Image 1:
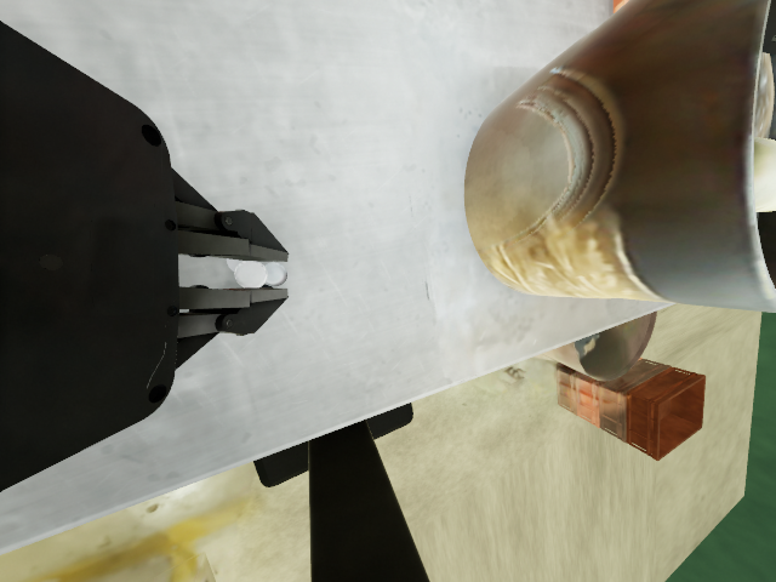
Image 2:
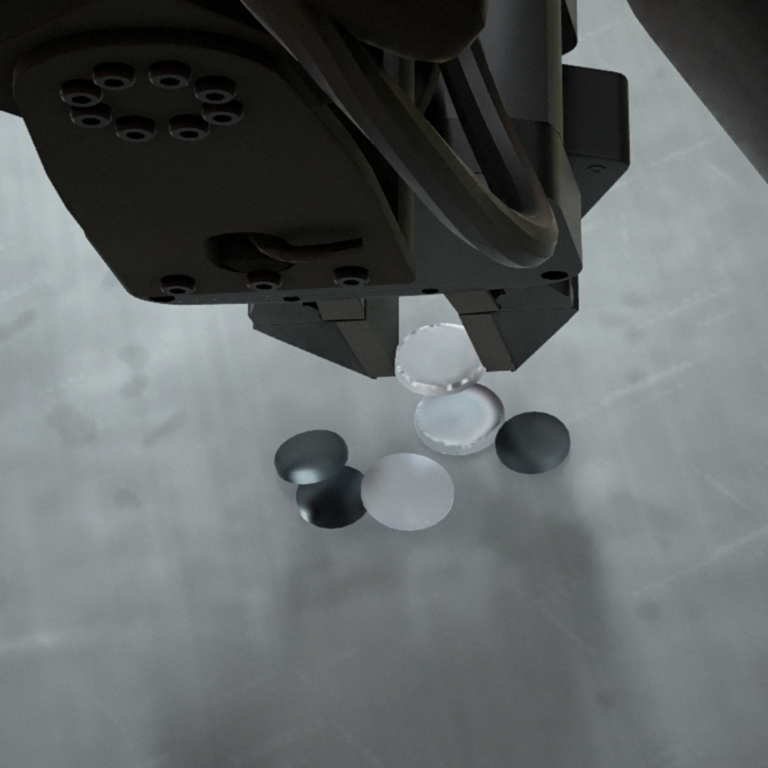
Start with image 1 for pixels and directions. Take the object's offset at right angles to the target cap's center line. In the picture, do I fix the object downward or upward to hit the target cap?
Fix it downward in the picture.

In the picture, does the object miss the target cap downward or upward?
It misses upward in the picture.

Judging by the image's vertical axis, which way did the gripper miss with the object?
Up

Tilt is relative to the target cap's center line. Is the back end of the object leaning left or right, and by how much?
Right, 4°

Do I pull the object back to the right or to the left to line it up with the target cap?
right
